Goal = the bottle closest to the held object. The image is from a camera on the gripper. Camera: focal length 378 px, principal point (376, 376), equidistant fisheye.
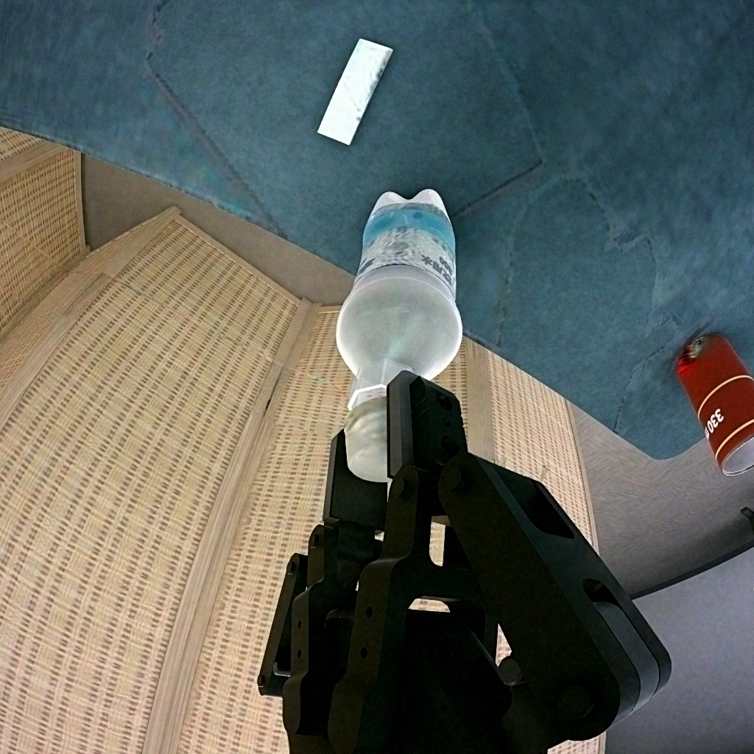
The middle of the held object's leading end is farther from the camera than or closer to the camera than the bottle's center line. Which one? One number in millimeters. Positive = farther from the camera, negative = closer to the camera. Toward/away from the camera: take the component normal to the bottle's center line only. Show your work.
Leading end at (387, 422), bottle at (382, 409)
Gap along the axis ≈ 5.1 mm
Pushed straight on, it lands at (389, 411)
Its miss has a component of 1.4 px farther from the camera
Scale that way ≈ 1.74 px/mm
Offset = 1.4 / 1.74 = 0.8 mm
Answer: 0.8

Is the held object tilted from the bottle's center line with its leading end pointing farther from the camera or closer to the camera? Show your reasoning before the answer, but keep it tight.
Leading end at (387, 422)
10 mm back along its center line: (391, 446)
If it were straight, that would be at (384, 445)
The difference has a component of 1.1 px farther from the camera
At about 1.64 px/mm, that's 1.1 / 1.64 = 0.7 mm
Its rear end leans asin(0.7 / 10) = 4° that way, so its leading end points closer to the camera
Answer: closer

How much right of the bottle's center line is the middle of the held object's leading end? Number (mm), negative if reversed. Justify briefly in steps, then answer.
Leading end at (387, 422), bottle at (382, 409)
Gap along the axis ≈ 5.1 mm
Pushed straight on, it lands at (389, 411)
Its miss has a component of 6.9 px right
Scale that way ≈ 2.73 px/mm
Offset = 6.9 / 2.73 = 2.5 mm
Answer: 2.5

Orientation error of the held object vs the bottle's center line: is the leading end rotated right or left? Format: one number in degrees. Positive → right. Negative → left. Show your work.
Leading end at (387, 422)
10 mm back along its center line: (391, 446)
If it were straight, that would be at (384, 445)
The difference has a component of 6.4 px right
At about 2.92 px/mm, that's 6.4 / 2.92 = 2.2 mm
Its rear end leans asin(2.2 / 10) = 13° that way, so its leading end points left
Answer: -13
